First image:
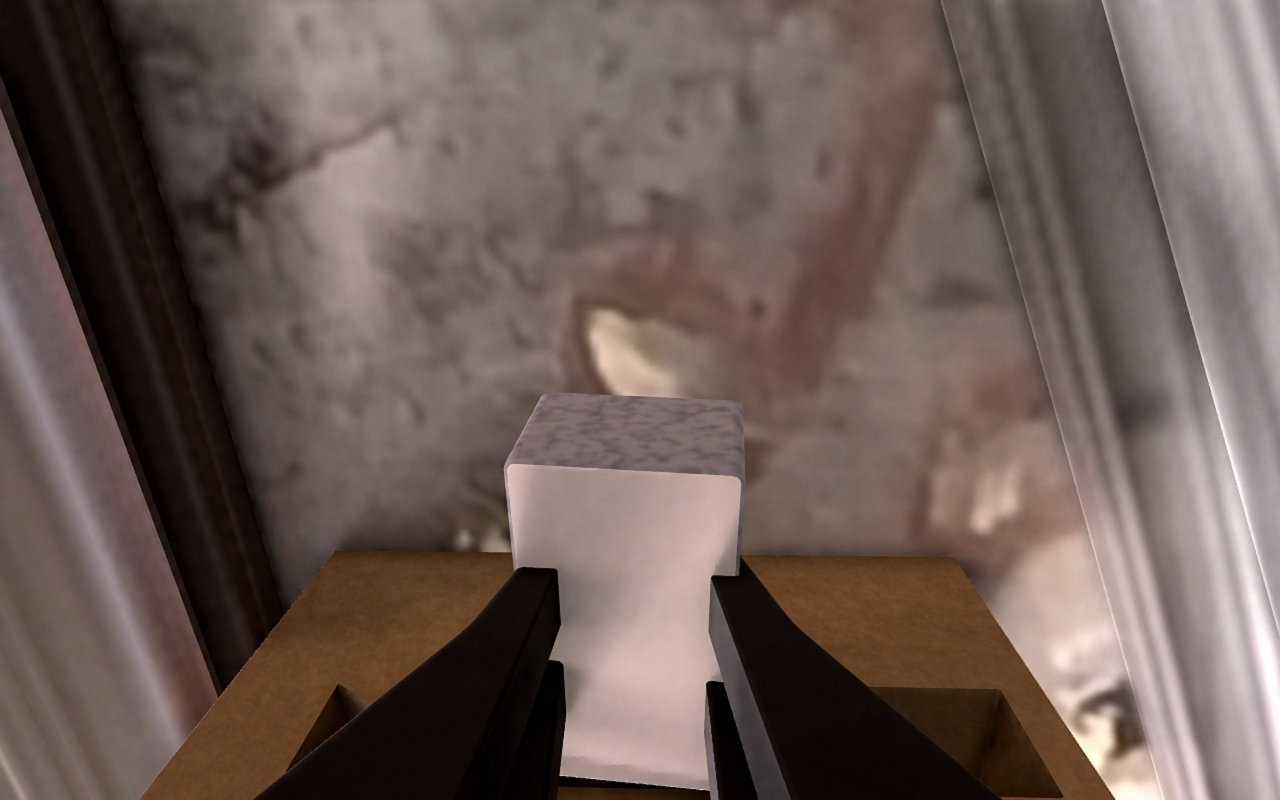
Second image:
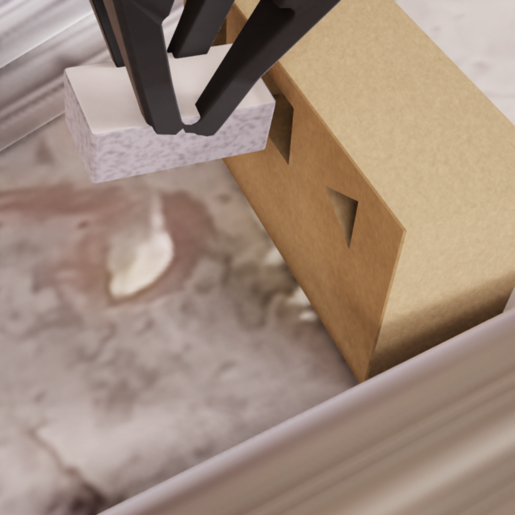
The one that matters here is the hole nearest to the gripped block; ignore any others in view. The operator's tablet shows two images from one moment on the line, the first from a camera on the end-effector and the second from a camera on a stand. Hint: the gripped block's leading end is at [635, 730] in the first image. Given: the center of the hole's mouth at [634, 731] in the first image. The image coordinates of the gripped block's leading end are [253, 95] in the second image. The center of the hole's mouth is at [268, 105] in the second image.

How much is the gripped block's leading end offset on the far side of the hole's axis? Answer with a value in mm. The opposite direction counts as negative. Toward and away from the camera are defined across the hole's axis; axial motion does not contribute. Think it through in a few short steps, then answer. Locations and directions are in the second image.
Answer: The second image: leading end at [253, 95], hole at [268, 105]
The first image: leading end at [635, 730], hole at [634, 731]
Let g be the gap along the axis, d the offset away from the second image's camera, and s the offset downward in the second image
s ≈ -4.3 mm
In the second image it looks 4.0 mm out along the axis: 0.94 g + 0.35 d = 4.0
In the first image it looks 0.2 mm across the axis (right is positive): 0.77 d - 0.63 s = 0.2
Solving: g = 5.5 mm, d = -3.3 mm
=> -3.3
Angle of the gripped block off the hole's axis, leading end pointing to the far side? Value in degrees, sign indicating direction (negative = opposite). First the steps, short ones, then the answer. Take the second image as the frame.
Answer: Leading end at [253, 95]
50 mm back along its center line: [103, 121]
If it were straight, that would be at [104, 135]
The difference has a component of 1.6 px to the near side
At about 0.55 px/mm, that's 1.6 / 0.55 = 2.9 mm
Its rear end leans asin(2.9 / 50) = 3° that way, so its leading end points to the far side
=> 3
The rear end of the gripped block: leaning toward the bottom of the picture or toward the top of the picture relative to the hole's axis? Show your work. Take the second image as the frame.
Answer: Leading end at [253, 95]
50 mm back along its center line: [103, 121]
If it were straight, that would be at [104, 135]
The difference has a component of 13.3 px toward the top of the picture
At about 3.36 px/mm, that's 13.3 / 3.36 = 4.0 mm
Its rear end leans asin(4.0 / 50) = 5° that way, so its leading end points toward the bottom of the picture
=> up
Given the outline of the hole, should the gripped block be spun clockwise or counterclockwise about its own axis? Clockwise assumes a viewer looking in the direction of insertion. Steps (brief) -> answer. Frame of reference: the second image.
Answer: Across its leading end, its midline runs from [248, 118] to [258, 71]
Matched to the hole, that would run from [249, 120] to [257, 70]
So it's rolled about 4° clockwise
=> counterclockwise
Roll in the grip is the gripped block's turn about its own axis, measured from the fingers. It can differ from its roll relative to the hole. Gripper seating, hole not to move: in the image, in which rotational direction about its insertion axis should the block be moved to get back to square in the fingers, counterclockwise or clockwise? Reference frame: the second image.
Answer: Counterclockwise
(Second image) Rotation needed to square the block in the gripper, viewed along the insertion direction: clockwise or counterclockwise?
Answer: Counterclockwise
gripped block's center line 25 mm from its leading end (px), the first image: [634, 616]
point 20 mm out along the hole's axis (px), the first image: [632, 638]
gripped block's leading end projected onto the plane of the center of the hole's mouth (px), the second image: [268, 91]
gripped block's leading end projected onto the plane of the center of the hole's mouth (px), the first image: [635, 755]
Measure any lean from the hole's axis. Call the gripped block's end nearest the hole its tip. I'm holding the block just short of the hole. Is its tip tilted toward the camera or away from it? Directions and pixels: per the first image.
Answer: Away from the camera.
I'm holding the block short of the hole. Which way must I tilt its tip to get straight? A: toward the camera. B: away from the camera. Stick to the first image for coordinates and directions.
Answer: A
